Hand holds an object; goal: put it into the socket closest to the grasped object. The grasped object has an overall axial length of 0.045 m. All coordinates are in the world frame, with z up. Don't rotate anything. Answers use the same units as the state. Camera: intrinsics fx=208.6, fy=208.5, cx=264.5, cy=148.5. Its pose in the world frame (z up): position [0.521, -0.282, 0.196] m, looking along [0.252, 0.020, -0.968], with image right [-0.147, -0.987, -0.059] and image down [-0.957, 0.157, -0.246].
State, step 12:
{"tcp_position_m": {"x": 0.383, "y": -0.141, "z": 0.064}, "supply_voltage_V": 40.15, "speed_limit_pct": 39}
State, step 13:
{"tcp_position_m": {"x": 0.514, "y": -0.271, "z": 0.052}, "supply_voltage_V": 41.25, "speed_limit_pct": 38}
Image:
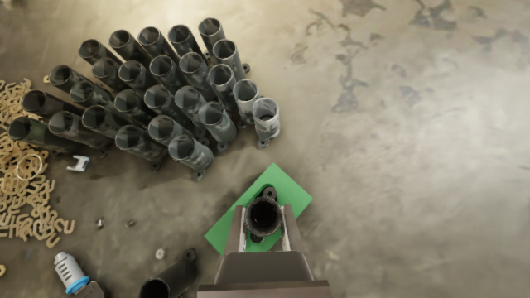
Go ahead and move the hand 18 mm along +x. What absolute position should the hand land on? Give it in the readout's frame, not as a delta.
{"x": 0.532, "y": -0.271, "z": 0.052}

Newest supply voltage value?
41.25 V
